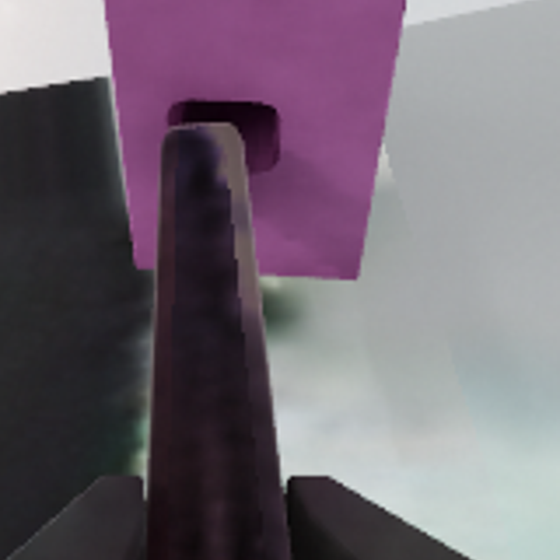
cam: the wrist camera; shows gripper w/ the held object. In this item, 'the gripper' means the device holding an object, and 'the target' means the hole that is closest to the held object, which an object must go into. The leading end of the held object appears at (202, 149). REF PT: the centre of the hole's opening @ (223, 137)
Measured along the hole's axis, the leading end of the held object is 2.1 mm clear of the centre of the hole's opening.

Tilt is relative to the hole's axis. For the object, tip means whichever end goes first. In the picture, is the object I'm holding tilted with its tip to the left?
Yes

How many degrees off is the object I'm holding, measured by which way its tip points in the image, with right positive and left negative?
-6°

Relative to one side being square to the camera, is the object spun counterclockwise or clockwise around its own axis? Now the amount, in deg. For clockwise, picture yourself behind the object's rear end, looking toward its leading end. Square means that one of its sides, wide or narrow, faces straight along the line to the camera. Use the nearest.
counterclockwise, 2°

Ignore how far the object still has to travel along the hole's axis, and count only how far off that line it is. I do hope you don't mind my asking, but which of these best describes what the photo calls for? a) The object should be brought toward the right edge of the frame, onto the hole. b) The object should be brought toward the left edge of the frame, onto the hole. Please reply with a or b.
a

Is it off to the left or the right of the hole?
left

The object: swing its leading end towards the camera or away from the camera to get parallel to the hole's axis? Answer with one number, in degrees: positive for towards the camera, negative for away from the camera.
+11

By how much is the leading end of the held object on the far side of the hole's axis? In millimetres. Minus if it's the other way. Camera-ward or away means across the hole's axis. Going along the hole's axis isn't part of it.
+0.4
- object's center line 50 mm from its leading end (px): (212, 448)
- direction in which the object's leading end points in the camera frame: [0.03, -0.73, 0.68]
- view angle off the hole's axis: 49°
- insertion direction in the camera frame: [0.13, -0.84, 0.52]
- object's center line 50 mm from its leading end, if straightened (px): (162, 490)
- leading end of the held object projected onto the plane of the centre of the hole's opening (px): (203, 137)
